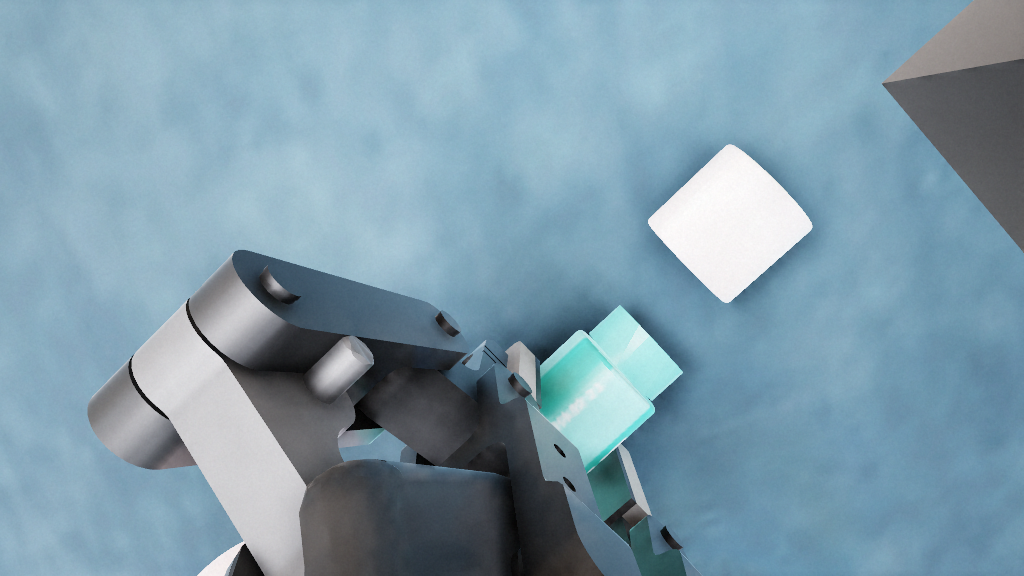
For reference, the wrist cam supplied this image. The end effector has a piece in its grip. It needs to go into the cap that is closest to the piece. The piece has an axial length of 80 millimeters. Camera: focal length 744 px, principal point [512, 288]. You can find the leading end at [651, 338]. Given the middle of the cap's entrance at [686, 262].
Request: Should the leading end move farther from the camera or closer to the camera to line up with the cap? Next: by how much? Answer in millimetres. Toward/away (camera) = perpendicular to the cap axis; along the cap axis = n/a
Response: Can't tell exactly from this view: probably between 17.0 mm closer and 2.0 mm farther. I'd look again from closer, or from another side.
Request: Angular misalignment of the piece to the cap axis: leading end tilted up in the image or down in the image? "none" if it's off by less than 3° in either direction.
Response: none
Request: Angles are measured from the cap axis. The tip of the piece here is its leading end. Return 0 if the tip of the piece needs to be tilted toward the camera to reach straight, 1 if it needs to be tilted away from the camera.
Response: 0
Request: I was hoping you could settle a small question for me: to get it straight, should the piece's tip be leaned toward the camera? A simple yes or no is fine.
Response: Yes
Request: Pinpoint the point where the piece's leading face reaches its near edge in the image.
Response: [652, 338]
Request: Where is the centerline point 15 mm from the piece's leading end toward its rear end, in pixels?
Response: [603, 382]
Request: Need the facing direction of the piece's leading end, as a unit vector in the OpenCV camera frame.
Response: [0.72, -0.69, -0.08]
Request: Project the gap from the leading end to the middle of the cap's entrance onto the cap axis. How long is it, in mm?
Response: 17.5 mm
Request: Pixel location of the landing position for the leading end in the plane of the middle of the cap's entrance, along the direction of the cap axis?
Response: [708, 286]
